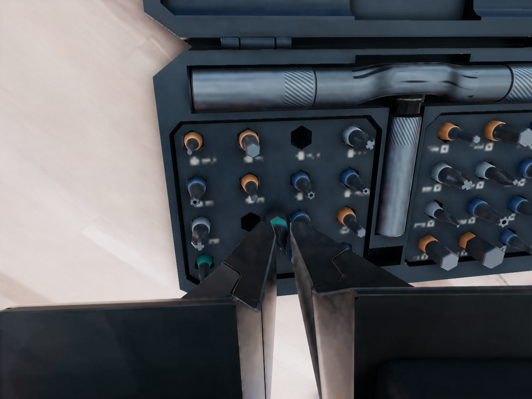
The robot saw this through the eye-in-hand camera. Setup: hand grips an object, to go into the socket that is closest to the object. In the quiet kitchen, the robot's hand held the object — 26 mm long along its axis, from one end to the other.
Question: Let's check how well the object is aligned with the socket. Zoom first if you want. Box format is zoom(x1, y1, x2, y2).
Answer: zoom(210, 190, 330, 310)
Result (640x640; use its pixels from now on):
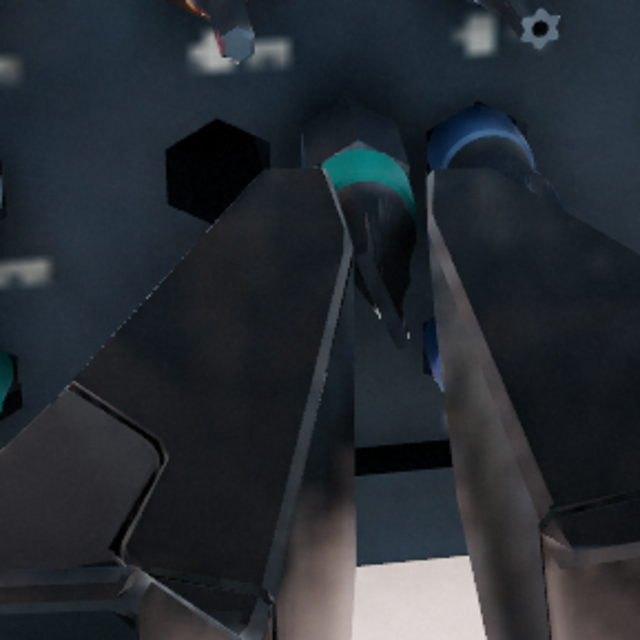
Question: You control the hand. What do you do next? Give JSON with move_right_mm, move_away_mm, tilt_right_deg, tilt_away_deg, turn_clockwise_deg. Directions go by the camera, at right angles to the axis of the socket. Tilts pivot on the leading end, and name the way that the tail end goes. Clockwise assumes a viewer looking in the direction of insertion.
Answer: {"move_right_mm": -8.9, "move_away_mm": -0.3, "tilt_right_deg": 3, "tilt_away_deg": 7, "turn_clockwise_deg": 0}
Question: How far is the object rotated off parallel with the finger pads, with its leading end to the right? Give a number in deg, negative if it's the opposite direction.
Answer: -1
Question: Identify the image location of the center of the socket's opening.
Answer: [218, 173]
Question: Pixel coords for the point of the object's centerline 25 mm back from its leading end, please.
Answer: [382, 296]
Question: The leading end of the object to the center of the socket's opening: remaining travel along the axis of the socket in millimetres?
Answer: 1.6 mm
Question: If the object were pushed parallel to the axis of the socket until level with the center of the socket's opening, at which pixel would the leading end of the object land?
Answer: [344, 137]
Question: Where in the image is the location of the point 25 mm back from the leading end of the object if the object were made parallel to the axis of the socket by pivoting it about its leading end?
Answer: [423, 336]
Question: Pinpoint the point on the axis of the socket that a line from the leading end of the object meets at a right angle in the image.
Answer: [220, 183]
